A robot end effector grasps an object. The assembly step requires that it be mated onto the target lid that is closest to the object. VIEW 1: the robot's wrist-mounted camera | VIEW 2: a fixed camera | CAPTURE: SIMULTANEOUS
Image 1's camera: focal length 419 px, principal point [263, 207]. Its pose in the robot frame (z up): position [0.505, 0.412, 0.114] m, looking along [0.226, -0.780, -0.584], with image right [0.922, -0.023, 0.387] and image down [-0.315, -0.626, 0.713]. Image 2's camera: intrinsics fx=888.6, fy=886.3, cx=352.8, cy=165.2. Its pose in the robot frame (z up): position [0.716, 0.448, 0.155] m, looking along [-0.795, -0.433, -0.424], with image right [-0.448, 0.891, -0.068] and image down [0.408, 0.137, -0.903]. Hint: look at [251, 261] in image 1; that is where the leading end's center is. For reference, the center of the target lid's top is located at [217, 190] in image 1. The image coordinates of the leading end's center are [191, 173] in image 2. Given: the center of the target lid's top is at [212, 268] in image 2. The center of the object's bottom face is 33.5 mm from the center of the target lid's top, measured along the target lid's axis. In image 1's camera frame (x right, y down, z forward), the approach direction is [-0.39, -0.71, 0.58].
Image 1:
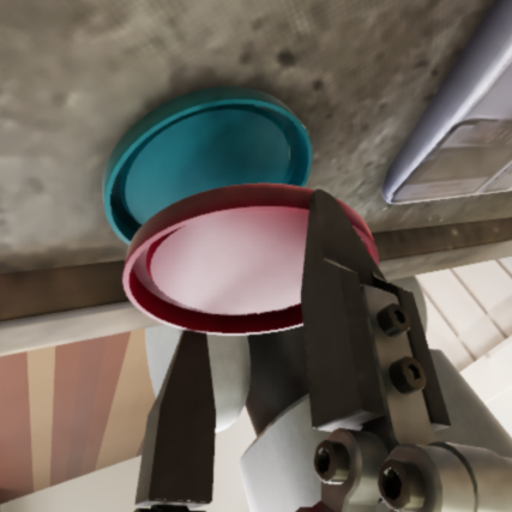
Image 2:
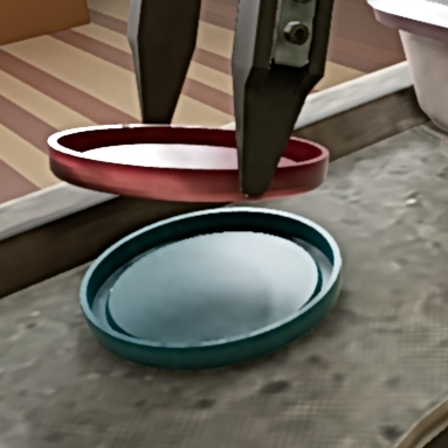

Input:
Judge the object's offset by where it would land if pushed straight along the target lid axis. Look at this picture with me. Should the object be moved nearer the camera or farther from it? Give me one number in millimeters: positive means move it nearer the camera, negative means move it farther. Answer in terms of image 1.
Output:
+1.6 mm
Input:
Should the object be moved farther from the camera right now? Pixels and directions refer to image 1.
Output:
No
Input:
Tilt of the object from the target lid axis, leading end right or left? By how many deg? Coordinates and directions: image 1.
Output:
right, 17.3 degrees
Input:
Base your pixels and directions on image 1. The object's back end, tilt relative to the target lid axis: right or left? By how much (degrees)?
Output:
left, 17.3 degrees
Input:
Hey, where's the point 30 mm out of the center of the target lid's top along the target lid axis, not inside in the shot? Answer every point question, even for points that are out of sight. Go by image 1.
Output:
[245, 251]
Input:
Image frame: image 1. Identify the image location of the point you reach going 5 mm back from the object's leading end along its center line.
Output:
[252, 274]
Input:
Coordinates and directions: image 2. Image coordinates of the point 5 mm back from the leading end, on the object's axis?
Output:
[192, 156]
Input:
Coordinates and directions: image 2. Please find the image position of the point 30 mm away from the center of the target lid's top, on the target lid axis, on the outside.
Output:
[198, 183]
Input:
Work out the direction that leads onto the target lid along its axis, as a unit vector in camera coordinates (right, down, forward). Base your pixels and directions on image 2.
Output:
[0.07, 0.90, 0.42]
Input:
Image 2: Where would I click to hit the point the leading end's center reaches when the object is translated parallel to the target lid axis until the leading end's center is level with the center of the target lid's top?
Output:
[206, 268]
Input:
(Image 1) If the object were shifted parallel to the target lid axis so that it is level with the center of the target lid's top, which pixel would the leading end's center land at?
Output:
[219, 193]
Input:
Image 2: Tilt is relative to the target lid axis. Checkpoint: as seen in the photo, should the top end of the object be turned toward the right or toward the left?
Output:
left
